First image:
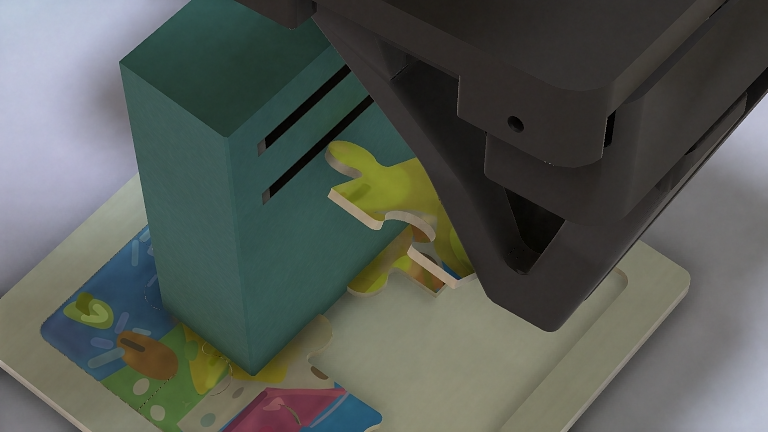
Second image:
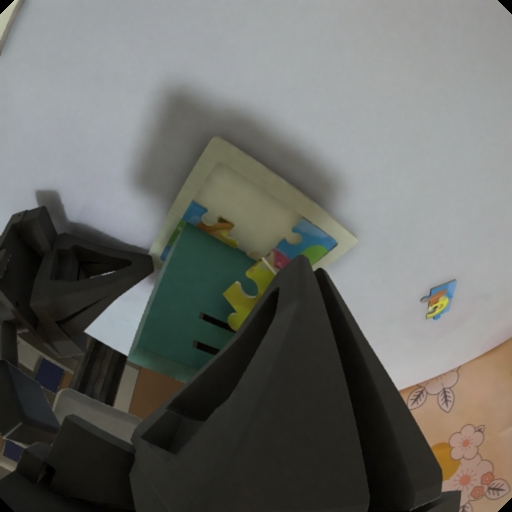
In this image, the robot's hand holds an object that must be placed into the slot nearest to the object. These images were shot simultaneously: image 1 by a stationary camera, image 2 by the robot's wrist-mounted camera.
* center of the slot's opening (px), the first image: [325, 140]
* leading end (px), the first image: [331, 145]
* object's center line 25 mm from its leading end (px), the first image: [434, 220]
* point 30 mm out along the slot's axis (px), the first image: [451, 228]
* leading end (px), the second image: [231, 326]
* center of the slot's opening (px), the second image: [230, 328]
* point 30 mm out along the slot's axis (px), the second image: [268, 301]
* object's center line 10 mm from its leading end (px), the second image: [242, 317]
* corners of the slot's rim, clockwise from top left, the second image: [203, 313], [255, 335], [255, 340], [202, 319]
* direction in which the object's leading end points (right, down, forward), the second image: [-0.60, 0.57, 0.56]
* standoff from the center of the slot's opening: 1.2 mm
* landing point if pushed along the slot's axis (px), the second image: [230, 326]
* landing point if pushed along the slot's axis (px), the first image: [326, 142]
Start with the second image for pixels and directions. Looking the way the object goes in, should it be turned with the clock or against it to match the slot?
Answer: Against it
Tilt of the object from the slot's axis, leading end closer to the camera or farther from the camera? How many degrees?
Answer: closer, 1 deg
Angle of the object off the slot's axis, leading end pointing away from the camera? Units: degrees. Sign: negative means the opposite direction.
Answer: -1
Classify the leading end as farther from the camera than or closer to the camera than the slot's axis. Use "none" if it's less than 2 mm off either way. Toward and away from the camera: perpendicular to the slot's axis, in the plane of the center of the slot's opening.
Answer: none
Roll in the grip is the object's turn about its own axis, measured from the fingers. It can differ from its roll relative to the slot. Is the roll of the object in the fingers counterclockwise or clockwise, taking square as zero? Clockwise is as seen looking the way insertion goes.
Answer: clockwise
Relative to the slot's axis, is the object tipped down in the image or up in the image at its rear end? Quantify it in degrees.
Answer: 0 deg
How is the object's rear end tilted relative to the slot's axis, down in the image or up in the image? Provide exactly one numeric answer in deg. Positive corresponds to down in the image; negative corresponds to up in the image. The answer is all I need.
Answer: 0
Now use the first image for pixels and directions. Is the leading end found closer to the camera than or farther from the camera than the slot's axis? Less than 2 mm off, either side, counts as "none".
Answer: none
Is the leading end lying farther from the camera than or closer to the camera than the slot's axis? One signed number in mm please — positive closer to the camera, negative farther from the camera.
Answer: -0.6
